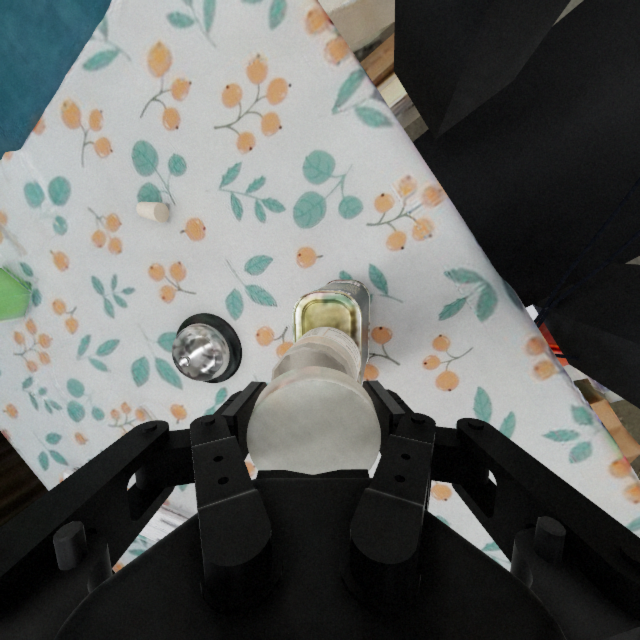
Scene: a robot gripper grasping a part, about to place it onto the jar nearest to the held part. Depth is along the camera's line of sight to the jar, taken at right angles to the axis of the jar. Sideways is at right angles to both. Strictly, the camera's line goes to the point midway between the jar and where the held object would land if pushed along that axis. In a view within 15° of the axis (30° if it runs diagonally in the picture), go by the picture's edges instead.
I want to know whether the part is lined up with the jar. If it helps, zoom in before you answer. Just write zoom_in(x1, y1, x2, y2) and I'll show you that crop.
zoom_in(210, 280, 460, 530)
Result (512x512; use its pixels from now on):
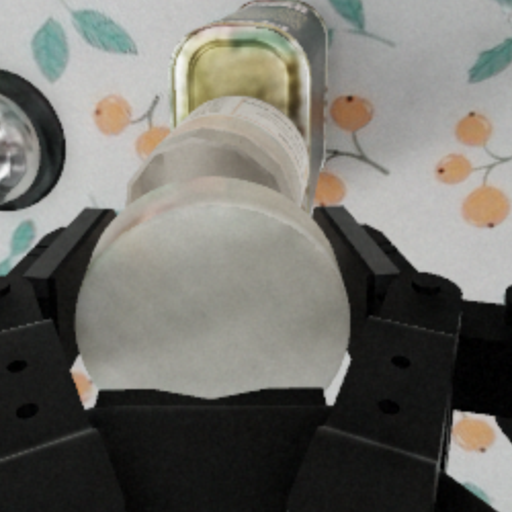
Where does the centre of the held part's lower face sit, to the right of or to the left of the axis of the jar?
right
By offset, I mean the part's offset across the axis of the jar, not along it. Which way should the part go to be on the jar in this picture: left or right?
left
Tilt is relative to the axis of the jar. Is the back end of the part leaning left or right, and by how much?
Right, 13°
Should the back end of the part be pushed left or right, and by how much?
Left, 13°
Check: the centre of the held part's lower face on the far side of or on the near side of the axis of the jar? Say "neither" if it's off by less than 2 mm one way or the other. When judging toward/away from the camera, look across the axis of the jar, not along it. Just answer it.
near side
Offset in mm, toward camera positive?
7 mm
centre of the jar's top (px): (204, 221)
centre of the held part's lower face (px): (213, 293)
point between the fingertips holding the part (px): (214, 245)
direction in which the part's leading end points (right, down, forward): [-0.01, -0.25, 0.97]
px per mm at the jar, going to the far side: 3.2
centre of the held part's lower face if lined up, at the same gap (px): (161, 294)
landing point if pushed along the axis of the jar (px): (246, 219)
